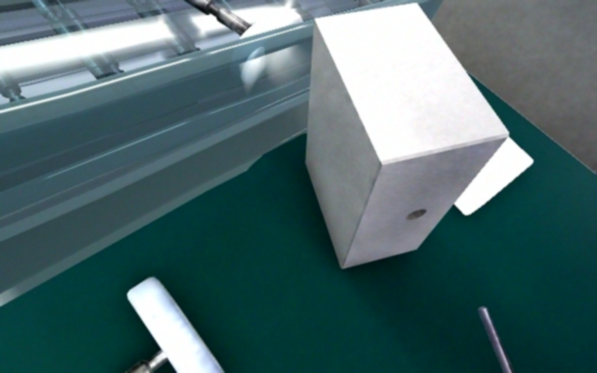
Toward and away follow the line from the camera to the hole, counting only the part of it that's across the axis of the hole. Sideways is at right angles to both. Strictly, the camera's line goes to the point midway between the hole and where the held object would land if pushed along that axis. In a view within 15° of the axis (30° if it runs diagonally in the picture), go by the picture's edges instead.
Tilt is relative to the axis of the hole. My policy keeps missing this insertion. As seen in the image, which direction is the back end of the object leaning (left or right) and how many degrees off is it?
Left, 4 degrees
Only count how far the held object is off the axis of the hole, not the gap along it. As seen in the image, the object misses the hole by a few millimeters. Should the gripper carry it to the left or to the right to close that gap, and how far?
To the left, 4.6 mm
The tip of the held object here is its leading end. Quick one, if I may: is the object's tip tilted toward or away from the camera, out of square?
Toward
